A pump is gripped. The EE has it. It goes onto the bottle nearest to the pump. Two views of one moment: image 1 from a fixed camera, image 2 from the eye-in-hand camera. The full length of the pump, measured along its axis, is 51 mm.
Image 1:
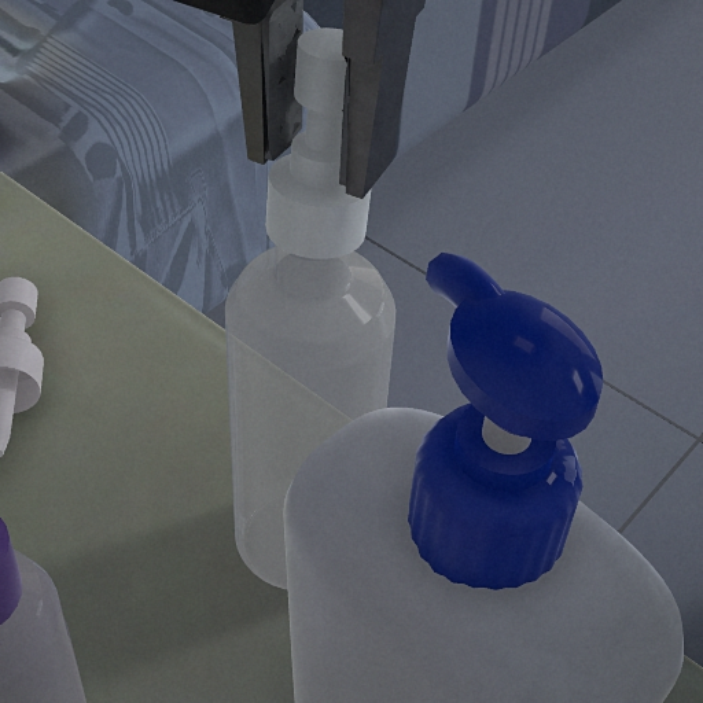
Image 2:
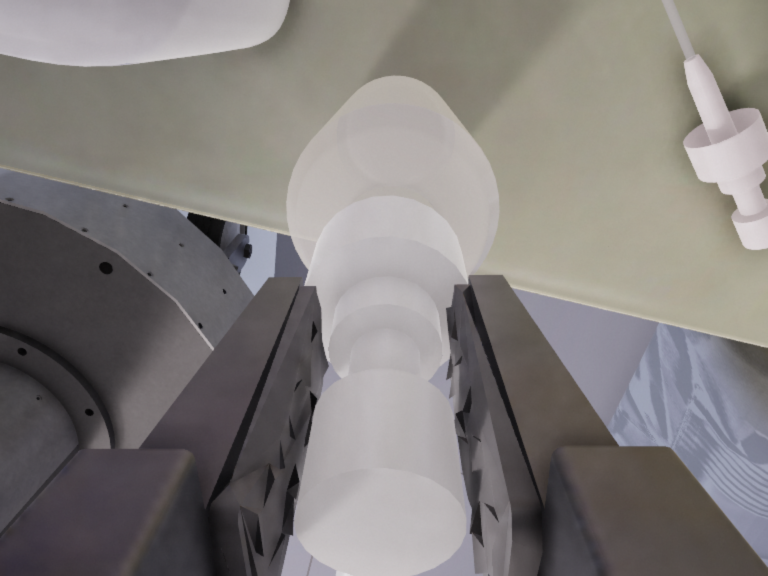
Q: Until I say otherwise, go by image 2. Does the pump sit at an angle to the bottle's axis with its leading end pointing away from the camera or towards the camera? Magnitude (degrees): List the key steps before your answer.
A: Leading end at (388, 264)
50 mm back along its center line: (375, 535)
If it were straight, that would be at (377, 476)
The difference has a component of 63.6 px away from the camera
At about 8.42 px/mm, that's 63.6 / 8.42 = 7.6 mm
Its back end leans asin(7.6 / 50) = 9° that way, so its leading end points towards the camera
Final answer: Towards, 9°
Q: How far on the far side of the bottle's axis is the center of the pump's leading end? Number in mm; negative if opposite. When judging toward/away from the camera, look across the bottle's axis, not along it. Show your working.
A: Image 2: leading end at (388, 264), bottle at (391, 233)
Image 1: leading end at (315, 230), bottle at (311, 274)
Let g be the gap along the axis, d the offset away from image 2's camera, and s the offset to the right in image 2
s ≈ -0.4 mm
In image 2 it looks 5.2 mm out along the axis: 0.31 g + 0.95 d + 0.01 s = 5.2
In image 1 it looks 10.9 mm out along the axis: 0.73 g + 0.59 d + 0.34 s = 10.9
Solving: g = 14.5 mm, d = 0.7 mm
Final answer: 0.7
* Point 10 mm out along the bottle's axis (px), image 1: (312, 245)
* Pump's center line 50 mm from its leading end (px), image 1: (338, 43)
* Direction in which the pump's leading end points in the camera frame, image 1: [-0.12, 0.77, 0.63]
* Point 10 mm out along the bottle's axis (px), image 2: (390, 251)
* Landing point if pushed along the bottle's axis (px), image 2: (389, 236)
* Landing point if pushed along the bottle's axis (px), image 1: (314, 273)
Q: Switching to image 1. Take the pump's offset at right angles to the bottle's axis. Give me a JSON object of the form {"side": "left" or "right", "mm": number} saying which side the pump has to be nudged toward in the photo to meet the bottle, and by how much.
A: {"side": "left", "mm": 0.6}
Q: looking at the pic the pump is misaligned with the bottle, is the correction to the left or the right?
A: to the left
